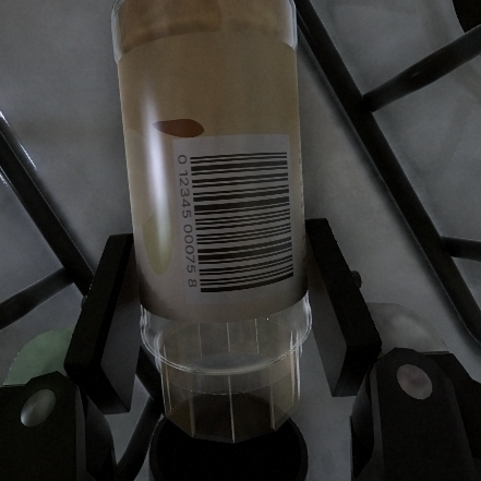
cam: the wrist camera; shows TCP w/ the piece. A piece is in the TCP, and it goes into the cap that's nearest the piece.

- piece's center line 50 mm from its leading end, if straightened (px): [235, 208]
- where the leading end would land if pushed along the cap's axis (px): [229, 440]
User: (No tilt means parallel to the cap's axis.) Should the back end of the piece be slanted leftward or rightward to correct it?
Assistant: It should be slanted rightward.
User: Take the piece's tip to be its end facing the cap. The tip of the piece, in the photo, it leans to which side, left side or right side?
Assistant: right
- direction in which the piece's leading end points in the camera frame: [0.07, 0.99, 0.09]
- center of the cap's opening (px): [228, 440]
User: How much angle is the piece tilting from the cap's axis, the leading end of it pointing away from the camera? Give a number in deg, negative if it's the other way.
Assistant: 1
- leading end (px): [231, 387]
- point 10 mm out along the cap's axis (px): [229, 406]
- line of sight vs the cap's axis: 50°
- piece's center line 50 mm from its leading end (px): [218, 209]
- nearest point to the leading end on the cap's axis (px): [230, 387]
